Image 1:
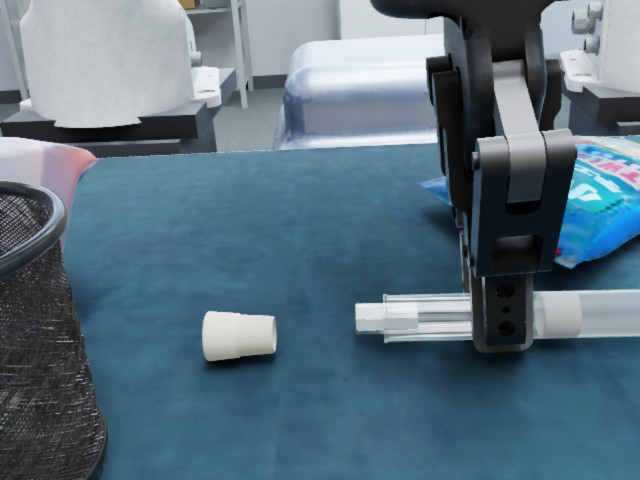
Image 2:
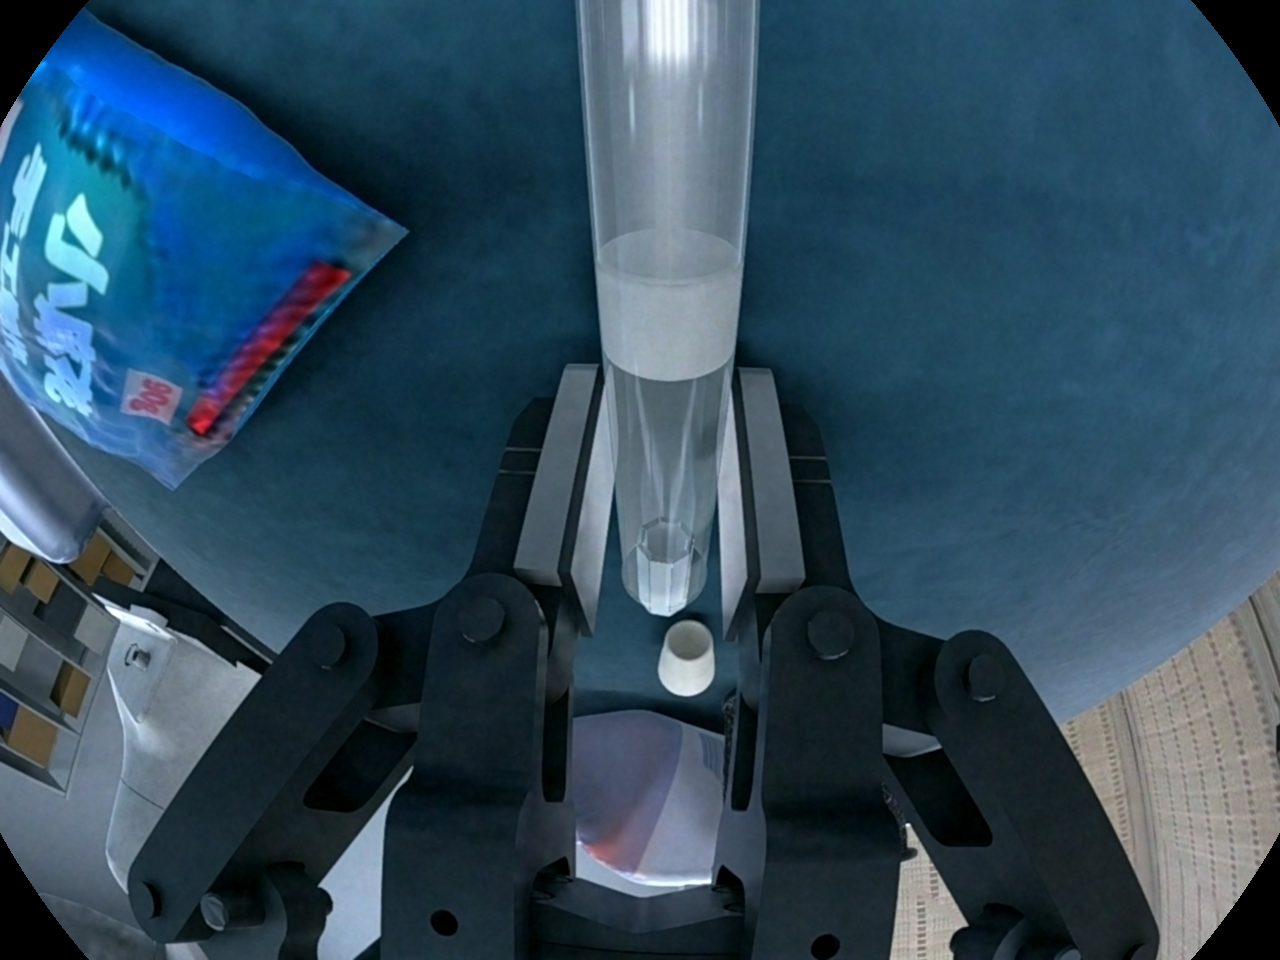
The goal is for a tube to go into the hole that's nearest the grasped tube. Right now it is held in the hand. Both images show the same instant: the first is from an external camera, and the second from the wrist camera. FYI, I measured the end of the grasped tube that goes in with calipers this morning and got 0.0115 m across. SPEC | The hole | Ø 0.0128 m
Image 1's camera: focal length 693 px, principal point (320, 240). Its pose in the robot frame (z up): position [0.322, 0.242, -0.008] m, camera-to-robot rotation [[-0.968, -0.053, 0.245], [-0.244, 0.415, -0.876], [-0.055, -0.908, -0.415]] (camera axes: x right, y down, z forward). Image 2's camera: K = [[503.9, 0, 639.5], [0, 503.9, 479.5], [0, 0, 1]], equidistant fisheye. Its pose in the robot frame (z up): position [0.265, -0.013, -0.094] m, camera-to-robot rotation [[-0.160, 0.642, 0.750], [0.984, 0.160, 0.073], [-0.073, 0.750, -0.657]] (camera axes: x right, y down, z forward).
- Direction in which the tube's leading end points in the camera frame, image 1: [-1.00, 0.03, 0.08]
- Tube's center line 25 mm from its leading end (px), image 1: (418, 317)
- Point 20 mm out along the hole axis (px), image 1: (324, 333)
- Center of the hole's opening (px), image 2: (688, 640)
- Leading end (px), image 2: (663, 594)
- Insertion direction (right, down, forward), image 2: [0.05, 0.66, 0.75]
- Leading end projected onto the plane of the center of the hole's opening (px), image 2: (665, 645)

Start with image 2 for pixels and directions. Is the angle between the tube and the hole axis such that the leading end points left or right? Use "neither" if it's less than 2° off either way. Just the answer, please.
neither

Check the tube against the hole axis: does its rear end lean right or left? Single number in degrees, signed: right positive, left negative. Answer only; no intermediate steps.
+1
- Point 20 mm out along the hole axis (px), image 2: (691, 611)
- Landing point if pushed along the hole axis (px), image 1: (275, 321)
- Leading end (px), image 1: (356, 319)

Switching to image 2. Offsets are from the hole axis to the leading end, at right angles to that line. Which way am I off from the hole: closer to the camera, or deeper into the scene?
Closer to the camera.

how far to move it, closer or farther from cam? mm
farther, 1.8 mm
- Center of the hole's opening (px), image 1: (274, 334)

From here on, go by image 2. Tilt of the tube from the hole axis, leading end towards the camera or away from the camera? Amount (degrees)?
1° away

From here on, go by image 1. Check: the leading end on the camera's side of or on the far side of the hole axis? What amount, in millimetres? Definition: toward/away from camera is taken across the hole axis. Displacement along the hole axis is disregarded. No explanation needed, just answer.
5.1 mm to the far side
